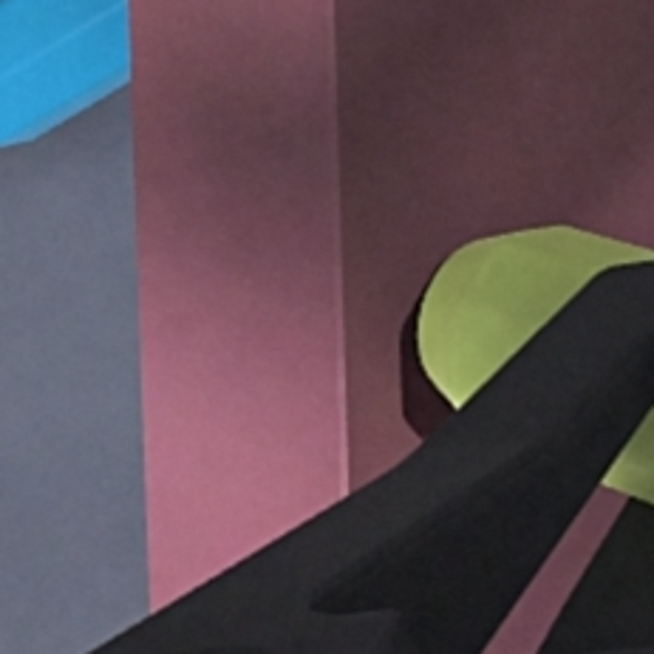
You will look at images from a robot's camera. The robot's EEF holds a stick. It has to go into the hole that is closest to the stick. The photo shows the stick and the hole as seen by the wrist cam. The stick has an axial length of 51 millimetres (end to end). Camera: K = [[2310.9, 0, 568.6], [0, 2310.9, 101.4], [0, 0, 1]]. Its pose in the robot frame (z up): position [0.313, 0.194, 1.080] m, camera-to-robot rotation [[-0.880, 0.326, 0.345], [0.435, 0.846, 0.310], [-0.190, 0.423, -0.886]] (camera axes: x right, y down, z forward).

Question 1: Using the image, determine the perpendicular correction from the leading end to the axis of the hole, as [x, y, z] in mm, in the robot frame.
[-0.2, 7.2, -3.1]
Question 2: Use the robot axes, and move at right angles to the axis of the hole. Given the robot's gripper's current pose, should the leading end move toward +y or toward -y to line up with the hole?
+y
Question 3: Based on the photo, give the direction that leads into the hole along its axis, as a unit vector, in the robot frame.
[0.88, -0.16, -0.45]
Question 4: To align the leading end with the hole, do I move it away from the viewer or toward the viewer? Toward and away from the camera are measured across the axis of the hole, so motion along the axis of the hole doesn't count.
Away
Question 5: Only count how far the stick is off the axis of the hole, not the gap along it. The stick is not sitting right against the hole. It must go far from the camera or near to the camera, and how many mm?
Far from the camera, by 7.0 mm.
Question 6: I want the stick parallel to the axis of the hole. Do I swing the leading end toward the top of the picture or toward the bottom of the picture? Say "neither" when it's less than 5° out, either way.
Down
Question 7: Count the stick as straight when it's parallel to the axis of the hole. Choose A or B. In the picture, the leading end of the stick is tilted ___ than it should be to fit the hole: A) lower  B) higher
B
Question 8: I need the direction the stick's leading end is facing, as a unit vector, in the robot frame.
[0.82, -0.28, -0.50]
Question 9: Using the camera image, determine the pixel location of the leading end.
(472, 315)
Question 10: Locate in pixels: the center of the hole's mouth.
(474, 356)
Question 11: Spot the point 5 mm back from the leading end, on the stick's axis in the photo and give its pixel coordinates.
(514, 329)
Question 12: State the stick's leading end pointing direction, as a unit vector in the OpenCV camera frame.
[-0.75, -0.18, 0.64]
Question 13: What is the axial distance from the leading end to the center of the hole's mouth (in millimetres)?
5.4
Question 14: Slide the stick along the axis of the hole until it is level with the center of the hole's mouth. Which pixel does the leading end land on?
(427, 309)
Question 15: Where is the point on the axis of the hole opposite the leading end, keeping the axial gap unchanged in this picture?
(518, 363)
